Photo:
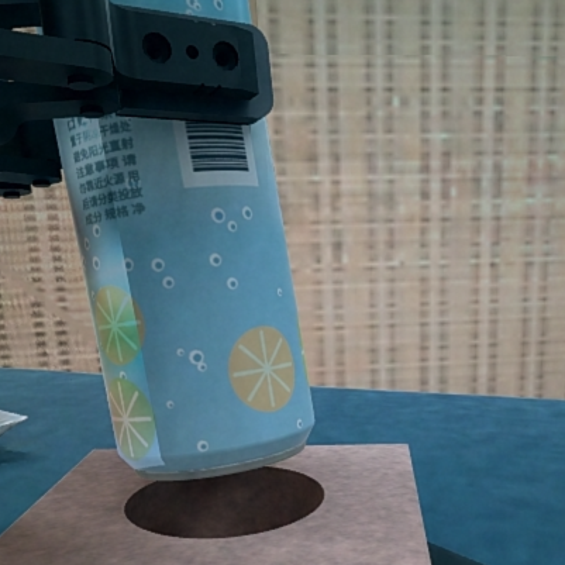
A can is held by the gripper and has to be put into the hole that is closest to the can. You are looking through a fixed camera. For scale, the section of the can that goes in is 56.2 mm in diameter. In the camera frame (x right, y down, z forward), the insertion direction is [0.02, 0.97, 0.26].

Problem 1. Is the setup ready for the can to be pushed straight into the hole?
No. Tilt the can's tail end 5.2° to the right and 8.0° nearer to the camera, pivoting on its lower end. Then slide it straight in.
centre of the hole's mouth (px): (226, 497)
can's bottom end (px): (222, 459)
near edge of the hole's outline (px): (229, 538)
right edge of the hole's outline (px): (323, 489)
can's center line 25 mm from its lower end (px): (208, 374)
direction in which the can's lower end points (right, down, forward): [0.14, 0.98, 0.14]
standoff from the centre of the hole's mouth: 12 mm
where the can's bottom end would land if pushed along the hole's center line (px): (225, 497)
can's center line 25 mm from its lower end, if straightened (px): (216, 374)
